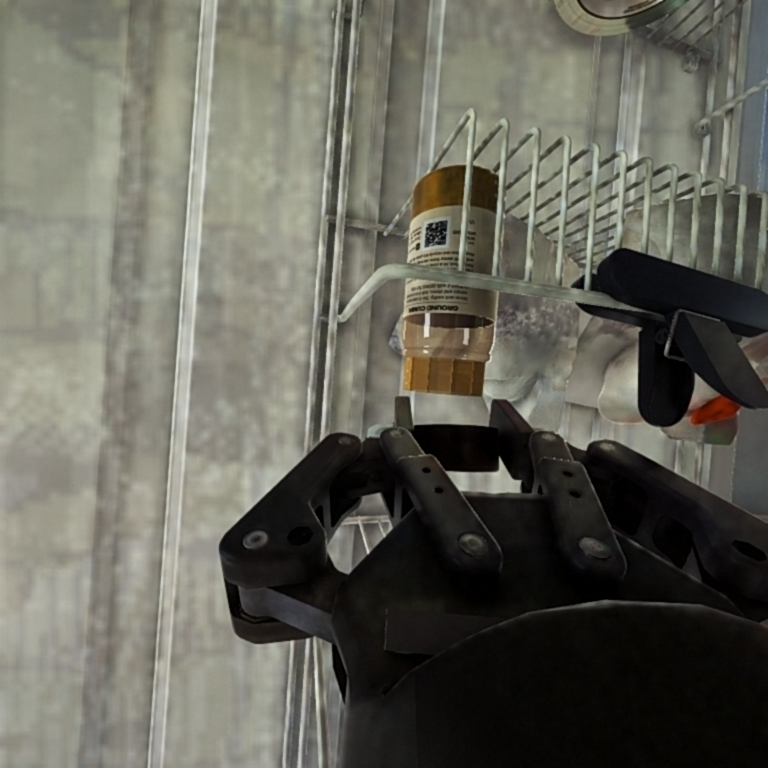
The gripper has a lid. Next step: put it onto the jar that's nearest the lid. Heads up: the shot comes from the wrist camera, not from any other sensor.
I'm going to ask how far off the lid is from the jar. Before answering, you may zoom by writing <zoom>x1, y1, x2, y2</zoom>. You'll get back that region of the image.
<zoom>350, 330, 560, 540</zoom>
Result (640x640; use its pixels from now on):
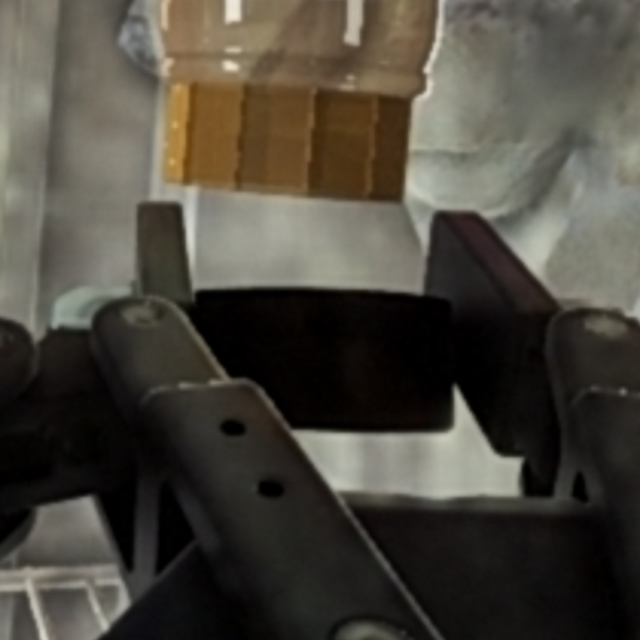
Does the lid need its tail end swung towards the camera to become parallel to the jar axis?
no
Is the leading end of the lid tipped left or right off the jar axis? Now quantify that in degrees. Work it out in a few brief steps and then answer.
Leading end at (306, 301)
10 mm back along its center line: (307, 364)
If it were straight, that would be at (301, 362)
The difference has a component of 5.2 px right
At about 6.39 px/mm, that's 5.2 / 6.39 = 0.8 mm
Its tail end leans asin(0.8 / 10) = 5° that way, so its leading end points left
Answer: left, 5 degrees
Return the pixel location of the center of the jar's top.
(282, 191)
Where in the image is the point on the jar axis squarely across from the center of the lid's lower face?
(273, 297)
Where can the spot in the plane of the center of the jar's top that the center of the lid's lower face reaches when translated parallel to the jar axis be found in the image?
(315, 193)
